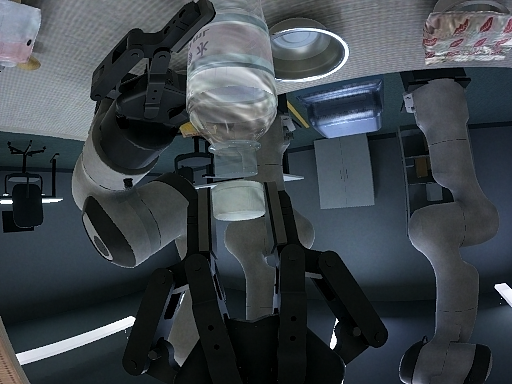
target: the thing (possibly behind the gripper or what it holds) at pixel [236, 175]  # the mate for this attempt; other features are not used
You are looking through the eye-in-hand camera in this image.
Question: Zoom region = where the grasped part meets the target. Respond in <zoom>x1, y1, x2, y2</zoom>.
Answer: <zoom>180, 140, 280, 240</zoom>
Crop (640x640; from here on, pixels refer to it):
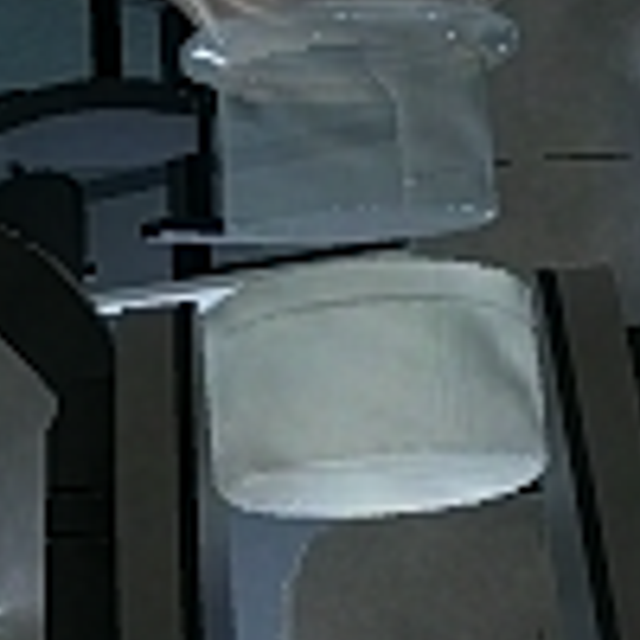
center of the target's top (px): [361, 228]
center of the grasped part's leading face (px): [366, 314]
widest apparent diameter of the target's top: 273 px
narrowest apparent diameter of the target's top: 32 px
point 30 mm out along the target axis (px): [387, 554]
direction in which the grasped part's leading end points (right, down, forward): [-0.10, -0.96, 0.27]
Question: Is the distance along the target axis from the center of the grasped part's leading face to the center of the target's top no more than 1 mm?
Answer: no
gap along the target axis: 0.79 cm
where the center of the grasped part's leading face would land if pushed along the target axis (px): [360, 228]
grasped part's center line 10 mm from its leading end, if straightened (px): [375, 423]
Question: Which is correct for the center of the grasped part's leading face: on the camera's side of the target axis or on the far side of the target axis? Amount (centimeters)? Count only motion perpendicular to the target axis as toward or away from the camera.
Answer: Hard to tell from this view: somewhere between 1.30 cm to the camera's side and 0.90 cm to the far side. I'd look again from closer, or from another side.
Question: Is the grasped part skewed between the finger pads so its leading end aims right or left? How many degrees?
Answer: 1° right
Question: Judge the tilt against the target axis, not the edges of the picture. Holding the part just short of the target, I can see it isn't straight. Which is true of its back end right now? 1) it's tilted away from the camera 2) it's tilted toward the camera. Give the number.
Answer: 2
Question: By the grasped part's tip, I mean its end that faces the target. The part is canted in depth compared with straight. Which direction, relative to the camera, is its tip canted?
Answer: Away from the camera
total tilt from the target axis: 14°
